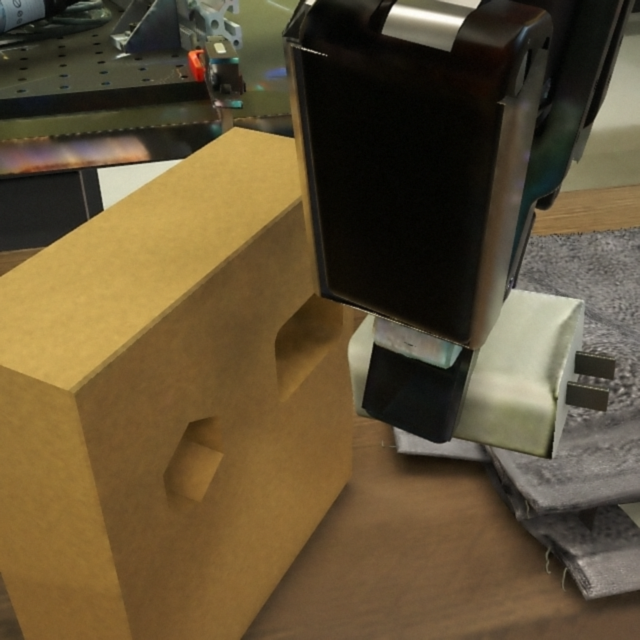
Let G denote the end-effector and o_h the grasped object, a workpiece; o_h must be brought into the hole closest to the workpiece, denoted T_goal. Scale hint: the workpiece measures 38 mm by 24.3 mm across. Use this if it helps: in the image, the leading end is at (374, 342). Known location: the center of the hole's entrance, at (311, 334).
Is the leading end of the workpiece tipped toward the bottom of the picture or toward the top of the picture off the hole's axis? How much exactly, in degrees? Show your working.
Leading end at (374, 342)
50 mm back along its center line: (577, 378)
If it were straight, that would be at (572, 400)
The difference has a component of 22.4 px toward the top of the picture
At about 4.36 px/mm, that's 22.4 / 4.36 = 5.1 mm
Its rear end leans asin(5.1 / 50) = 6° that way, so its leading end points toward the bottom of the picture
Answer: Down, 6°
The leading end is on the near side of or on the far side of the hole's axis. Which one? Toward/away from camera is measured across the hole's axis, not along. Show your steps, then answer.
Leading end at (374, 342), hole at (311, 334)
Gap along the axis ≈ 24.7 mm
Pushed straight in, it lands at (289, 317)
Its miss has a component of 26.0 px to the near side
Scale that way ≈ 1.49 px/mm
Offset = 26.0 / 1.49 = 17.4 mm
Answer: Near side
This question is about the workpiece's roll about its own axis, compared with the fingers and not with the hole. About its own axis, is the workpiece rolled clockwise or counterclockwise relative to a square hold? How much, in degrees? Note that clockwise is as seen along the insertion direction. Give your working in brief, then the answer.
Across its leading end, its midline runs from (372, 301) to (376, 380)
Square in the fingers, that would run from (372, 300) to (376, 381)
So it's rolled about 2° counterclockwise
Answer: Counterclockwise, 2°
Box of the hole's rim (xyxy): [274, 263, 343, 411]
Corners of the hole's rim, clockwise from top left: (343, 263), (342, 335), (278, 411), (274, 334)
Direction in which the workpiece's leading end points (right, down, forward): [-0.91, -0.16, 0.39]
